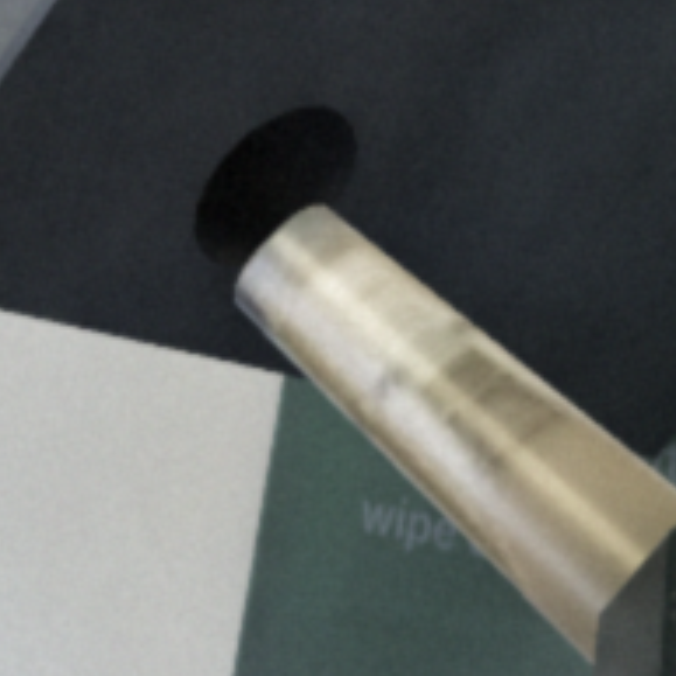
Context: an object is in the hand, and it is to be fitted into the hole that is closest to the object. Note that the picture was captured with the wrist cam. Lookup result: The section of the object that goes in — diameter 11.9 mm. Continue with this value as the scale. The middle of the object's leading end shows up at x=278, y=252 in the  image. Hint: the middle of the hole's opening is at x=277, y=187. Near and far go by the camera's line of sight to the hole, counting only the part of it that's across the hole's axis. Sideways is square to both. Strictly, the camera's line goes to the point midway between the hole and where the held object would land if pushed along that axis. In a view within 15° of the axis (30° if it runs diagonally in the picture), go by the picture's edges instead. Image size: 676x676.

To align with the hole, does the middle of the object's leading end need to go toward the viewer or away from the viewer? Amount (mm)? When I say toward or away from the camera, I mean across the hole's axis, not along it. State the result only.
4.9 mm away

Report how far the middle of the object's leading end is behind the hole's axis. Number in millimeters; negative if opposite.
-4.9

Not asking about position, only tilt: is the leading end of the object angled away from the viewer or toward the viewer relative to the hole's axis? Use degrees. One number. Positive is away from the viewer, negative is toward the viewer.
-18

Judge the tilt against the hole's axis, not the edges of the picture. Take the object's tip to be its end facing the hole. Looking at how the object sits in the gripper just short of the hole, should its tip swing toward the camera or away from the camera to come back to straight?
Its tip should swing 18° away from the camera.

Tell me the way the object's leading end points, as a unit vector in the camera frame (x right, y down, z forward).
[-0.74, -0.63, 0.23]

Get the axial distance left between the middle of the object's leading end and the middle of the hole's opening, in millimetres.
7.5

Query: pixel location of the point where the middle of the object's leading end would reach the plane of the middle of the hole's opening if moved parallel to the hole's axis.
x=216, y=190

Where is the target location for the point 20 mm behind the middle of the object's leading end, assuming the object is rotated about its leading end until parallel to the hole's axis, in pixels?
x=456, y=433

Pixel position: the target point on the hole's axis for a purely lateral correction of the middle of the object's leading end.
x=338, y=248
